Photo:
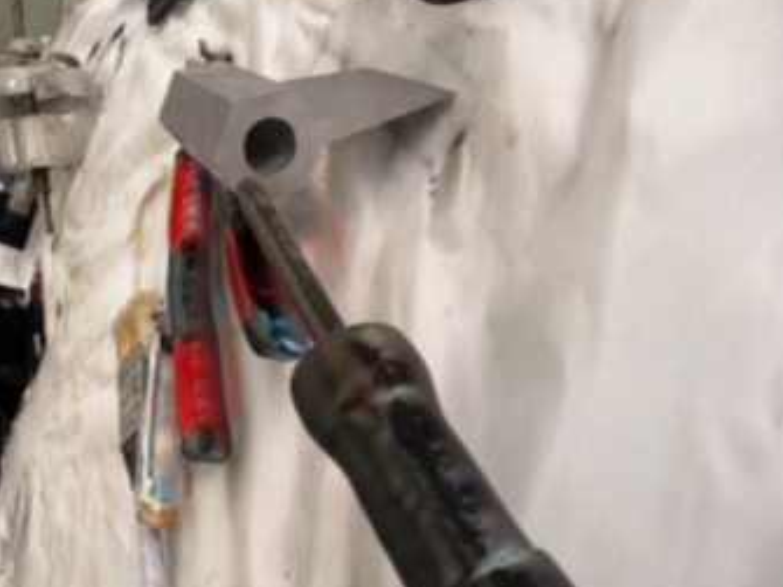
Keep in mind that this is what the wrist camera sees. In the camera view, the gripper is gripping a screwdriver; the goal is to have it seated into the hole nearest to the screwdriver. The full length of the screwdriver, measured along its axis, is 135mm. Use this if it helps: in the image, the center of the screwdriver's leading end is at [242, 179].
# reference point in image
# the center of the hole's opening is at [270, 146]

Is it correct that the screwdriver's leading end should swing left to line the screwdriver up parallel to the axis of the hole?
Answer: yes
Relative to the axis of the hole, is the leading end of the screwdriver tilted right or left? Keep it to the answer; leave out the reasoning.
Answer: right
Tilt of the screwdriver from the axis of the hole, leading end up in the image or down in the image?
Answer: up
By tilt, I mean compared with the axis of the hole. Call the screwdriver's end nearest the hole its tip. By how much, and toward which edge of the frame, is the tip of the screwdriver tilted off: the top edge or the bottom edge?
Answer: 20° toward the top edge
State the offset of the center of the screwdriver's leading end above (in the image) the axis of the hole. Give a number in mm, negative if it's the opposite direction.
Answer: -5
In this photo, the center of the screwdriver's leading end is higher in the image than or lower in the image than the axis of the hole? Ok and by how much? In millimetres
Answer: lower, 5 mm
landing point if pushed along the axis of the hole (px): [233, 173]
